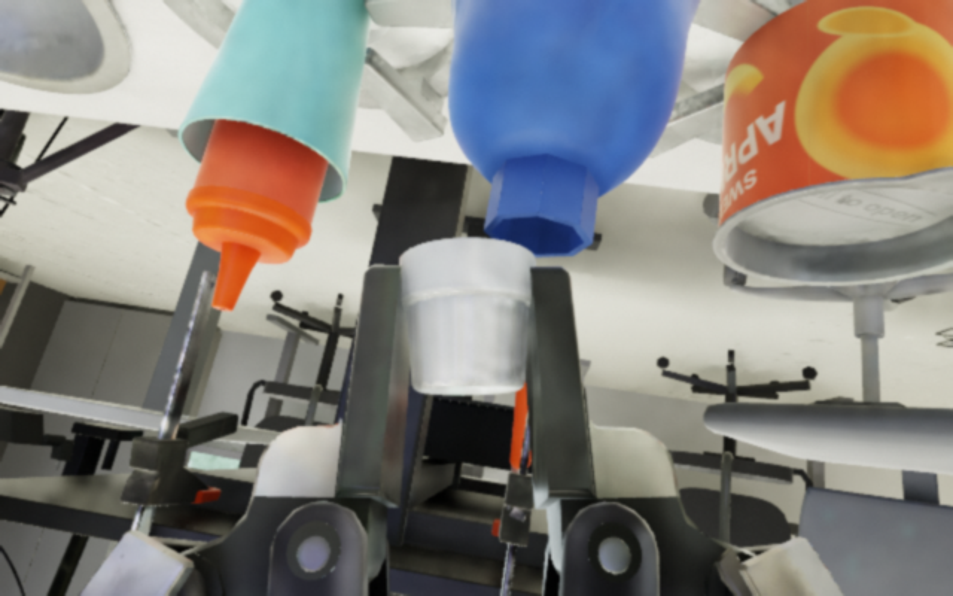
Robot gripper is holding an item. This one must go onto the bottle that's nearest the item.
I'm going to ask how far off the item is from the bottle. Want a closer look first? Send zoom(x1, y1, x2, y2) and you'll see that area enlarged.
zoom(220, 100, 660, 540)
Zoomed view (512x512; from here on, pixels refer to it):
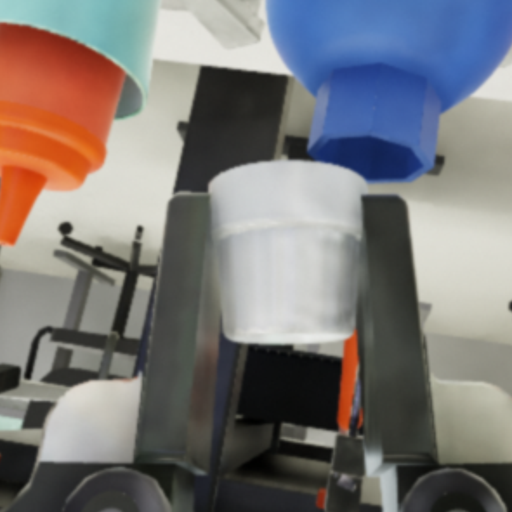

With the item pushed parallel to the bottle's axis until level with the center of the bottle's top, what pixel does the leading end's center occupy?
[294, 153]

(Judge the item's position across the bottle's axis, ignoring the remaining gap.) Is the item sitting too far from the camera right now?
Yes

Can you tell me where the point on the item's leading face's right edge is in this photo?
[366, 186]

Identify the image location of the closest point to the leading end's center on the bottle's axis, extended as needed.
[364, 194]

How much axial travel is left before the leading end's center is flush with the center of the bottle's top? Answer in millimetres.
6 mm

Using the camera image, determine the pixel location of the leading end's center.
[287, 187]

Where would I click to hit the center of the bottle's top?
[369, 160]

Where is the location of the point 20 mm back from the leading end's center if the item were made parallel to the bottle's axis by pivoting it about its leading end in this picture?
[265, 313]

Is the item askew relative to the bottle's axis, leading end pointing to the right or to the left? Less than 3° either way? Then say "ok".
Left

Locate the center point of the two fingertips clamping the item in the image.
[289, 224]

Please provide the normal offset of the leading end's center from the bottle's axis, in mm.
12 mm
